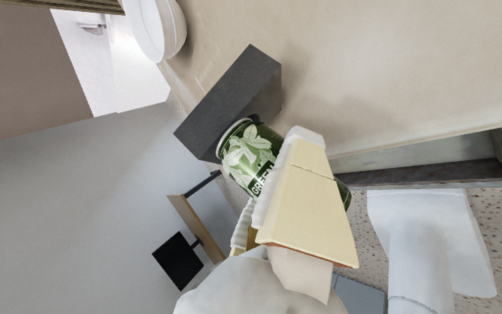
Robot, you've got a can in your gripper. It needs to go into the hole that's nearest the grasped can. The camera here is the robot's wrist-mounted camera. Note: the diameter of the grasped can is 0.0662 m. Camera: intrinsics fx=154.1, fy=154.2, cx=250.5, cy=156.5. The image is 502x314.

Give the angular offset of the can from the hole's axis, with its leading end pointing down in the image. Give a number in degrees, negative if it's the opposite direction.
1
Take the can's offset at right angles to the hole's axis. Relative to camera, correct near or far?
Far
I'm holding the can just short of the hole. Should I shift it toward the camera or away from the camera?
I should shift it away from the camera.
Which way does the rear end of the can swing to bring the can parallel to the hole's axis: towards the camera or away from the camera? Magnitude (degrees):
0°
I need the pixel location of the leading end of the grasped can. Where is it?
[234, 138]
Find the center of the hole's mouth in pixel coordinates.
[241, 136]
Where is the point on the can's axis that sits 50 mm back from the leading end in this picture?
[269, 168]
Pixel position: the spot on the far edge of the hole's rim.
[247, 142]
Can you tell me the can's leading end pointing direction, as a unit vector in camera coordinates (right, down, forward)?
[-0.74, -0.64, 0.23]
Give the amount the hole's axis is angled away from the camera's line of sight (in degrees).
69°
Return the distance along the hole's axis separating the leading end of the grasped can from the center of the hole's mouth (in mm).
7.0 mm
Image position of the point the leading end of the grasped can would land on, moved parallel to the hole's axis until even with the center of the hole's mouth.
[230, 134]
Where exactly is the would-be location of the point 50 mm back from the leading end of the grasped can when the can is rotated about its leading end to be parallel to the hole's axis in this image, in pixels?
[269, 169]
